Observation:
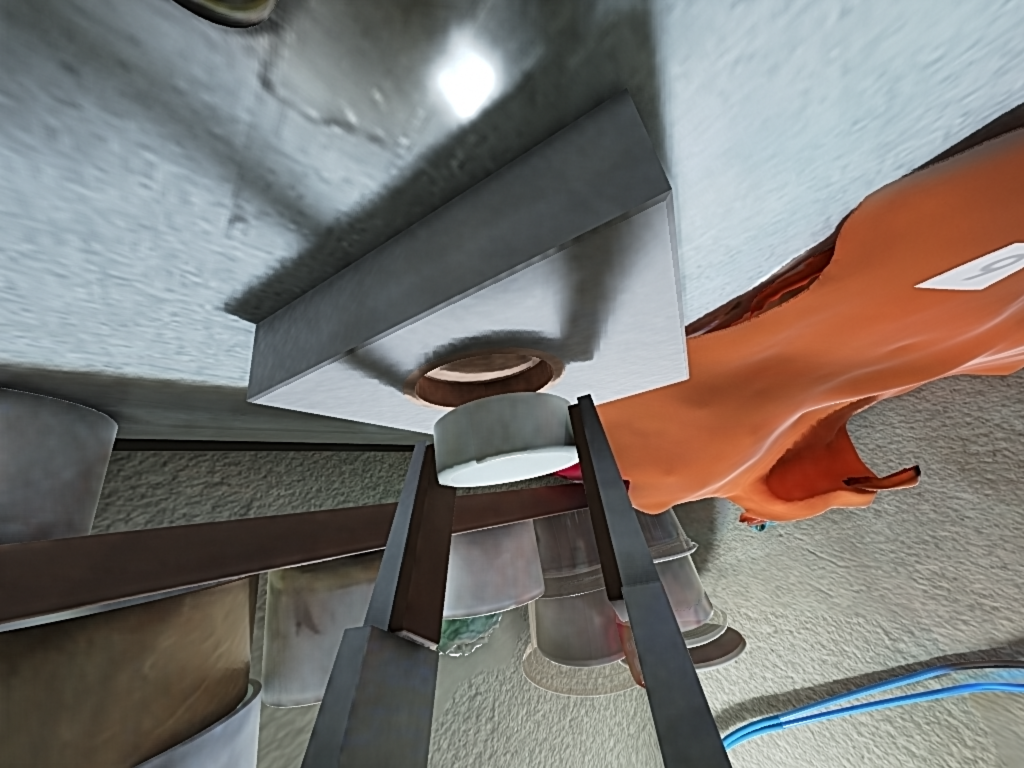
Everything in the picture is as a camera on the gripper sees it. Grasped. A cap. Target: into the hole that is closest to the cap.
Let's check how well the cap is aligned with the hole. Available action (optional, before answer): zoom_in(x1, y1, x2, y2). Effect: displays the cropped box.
zoom_in(340, 270, 680, 610)
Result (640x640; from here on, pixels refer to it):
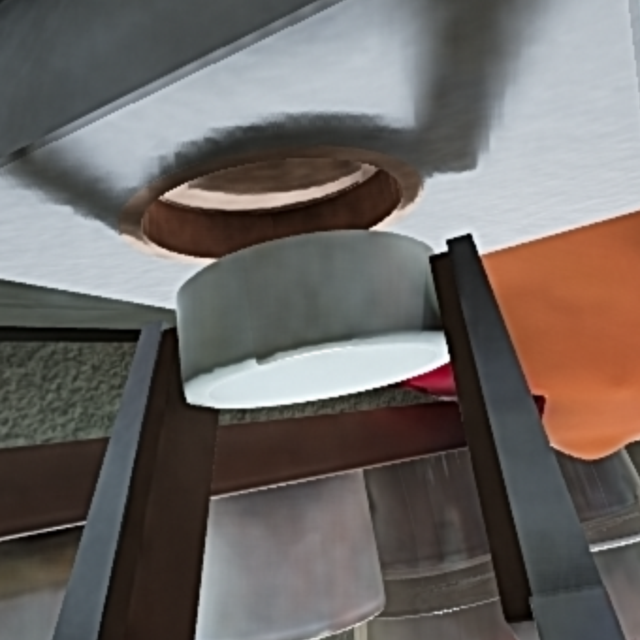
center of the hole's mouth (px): [275, 217]
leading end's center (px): [307, 280]
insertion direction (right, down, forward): [-0.16, -0.92, 0.35]
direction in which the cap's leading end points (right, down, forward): [-0.17, -0.90, 0.40]
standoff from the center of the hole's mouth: 11 mm
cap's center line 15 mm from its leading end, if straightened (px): [322, 375]
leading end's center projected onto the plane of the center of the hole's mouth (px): [297, 214]
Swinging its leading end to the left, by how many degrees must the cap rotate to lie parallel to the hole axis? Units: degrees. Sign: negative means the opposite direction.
-1
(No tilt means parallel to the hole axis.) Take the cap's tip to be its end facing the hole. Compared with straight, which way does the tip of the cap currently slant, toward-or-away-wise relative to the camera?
Away from the camera
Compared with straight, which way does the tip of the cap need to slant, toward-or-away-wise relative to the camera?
Toward the camera
